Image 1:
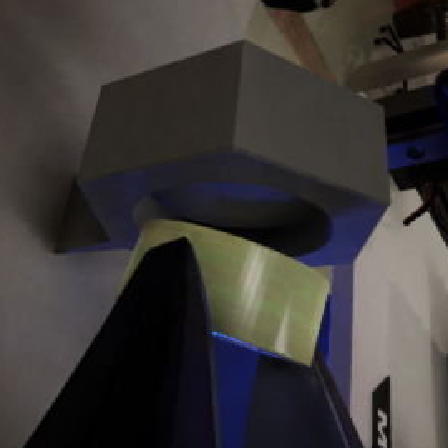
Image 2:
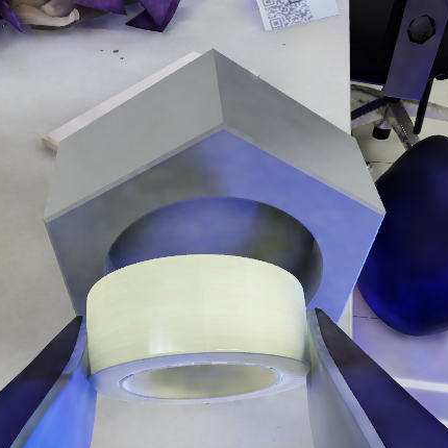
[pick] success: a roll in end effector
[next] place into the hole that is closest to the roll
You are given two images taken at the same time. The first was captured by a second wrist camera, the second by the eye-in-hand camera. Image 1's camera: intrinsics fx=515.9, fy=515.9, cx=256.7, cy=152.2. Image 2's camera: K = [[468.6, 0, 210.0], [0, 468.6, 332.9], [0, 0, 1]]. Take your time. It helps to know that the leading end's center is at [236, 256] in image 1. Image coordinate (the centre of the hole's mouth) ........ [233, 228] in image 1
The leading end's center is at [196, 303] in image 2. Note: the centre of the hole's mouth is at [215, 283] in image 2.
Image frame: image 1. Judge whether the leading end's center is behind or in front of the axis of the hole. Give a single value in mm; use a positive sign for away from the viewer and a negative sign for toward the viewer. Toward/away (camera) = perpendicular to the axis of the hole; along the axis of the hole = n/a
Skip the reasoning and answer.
-6

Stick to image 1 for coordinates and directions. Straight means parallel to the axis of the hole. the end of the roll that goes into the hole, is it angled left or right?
right

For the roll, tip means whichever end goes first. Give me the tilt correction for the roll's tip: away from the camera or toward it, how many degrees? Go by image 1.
Away from the camera, 9°

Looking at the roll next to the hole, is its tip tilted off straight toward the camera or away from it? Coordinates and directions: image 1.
Its tip is tilted off toward the camera.
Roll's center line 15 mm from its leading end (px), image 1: [214, 321]
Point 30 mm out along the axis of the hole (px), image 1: [221, 355]
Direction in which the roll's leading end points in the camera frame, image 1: [0.30, -0.88, 0.36]
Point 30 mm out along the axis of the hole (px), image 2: [225, 398]
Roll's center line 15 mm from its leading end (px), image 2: [200, 371]
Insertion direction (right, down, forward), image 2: [-0.06, -0.82, 0.57]
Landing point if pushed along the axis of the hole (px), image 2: [194, 271]
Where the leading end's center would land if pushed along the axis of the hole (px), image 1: [239, 219]
